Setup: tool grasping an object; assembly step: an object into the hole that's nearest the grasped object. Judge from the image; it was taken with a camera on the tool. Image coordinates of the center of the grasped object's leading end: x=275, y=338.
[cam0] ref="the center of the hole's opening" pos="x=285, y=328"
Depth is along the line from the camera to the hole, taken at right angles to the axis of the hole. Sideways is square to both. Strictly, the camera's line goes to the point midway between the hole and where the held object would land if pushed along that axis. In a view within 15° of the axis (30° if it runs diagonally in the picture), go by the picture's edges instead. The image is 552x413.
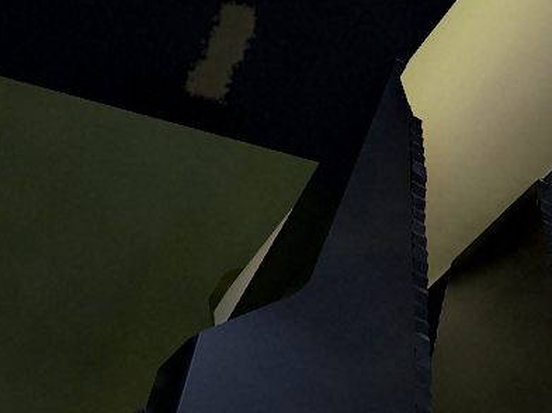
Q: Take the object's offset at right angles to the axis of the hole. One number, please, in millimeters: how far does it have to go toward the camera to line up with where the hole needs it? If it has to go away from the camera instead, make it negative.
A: -9.5 mm

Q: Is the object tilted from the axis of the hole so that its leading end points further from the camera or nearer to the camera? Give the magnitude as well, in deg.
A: Further, 3.6°

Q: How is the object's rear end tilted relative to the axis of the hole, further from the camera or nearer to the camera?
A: Nearer

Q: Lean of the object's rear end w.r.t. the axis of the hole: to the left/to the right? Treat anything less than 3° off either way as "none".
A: Right

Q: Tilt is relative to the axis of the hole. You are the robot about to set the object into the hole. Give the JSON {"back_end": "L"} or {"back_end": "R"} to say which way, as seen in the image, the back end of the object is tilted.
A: {"back_end": "R"}

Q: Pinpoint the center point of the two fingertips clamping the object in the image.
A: x=448, y=93

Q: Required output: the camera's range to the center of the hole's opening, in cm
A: 10.1 cm

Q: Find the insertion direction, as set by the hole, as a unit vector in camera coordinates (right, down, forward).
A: [-0.45, 0.72, 0.53]

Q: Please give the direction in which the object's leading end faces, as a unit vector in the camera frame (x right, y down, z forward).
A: [-0.48, 0.65, 0.59]

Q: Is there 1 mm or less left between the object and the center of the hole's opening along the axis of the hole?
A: No

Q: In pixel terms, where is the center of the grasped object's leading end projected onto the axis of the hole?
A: x=312, y=291

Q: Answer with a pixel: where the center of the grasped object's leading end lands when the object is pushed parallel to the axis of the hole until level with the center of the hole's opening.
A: x=246, y=377

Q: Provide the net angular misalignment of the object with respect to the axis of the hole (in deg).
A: 5.5°
